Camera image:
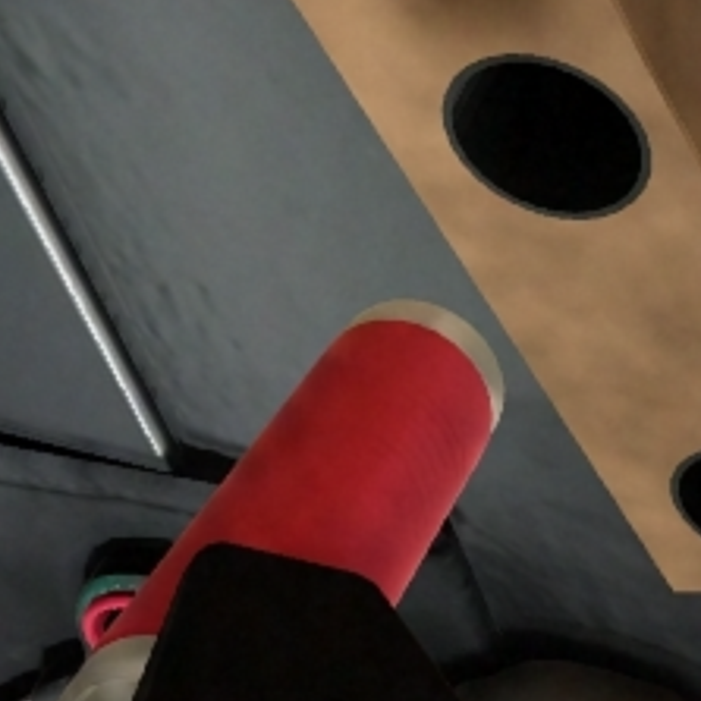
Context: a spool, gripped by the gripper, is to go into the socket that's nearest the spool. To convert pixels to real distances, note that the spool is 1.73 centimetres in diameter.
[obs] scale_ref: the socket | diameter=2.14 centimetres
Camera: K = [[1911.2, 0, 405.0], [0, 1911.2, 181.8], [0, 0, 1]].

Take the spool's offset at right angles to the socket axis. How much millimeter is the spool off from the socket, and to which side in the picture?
0.6 mm to the left
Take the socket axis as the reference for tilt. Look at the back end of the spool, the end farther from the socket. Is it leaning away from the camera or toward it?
Toward it
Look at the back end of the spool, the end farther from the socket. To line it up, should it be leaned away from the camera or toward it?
Away
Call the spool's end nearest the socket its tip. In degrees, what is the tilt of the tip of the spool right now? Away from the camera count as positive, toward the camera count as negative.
+21°
